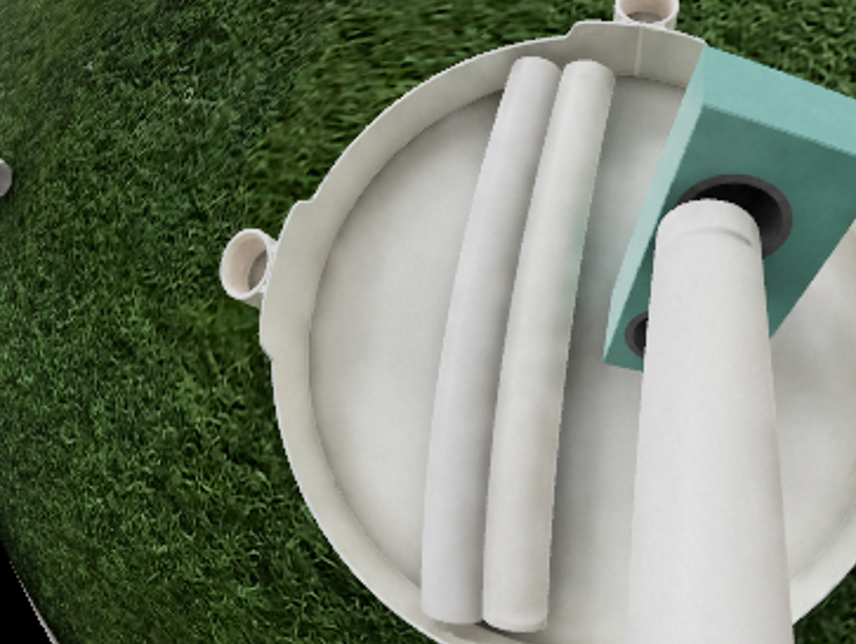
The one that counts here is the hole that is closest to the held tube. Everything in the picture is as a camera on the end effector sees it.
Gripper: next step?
Shift the held tube 0.0071 m to the right and 0.0005 m further from the camera. Then guide it straight in.

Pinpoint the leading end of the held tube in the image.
(708, 238)

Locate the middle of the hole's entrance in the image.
(732, 223)

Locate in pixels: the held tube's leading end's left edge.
(657, 240)

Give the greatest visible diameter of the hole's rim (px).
101

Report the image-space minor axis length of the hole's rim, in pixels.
76

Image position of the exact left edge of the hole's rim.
(681, 225)

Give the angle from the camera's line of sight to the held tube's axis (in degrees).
42.7

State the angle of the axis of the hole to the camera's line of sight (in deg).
41.2

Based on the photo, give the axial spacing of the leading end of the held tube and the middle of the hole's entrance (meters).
0.0070

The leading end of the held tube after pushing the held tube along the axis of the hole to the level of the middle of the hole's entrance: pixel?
(708, 222)
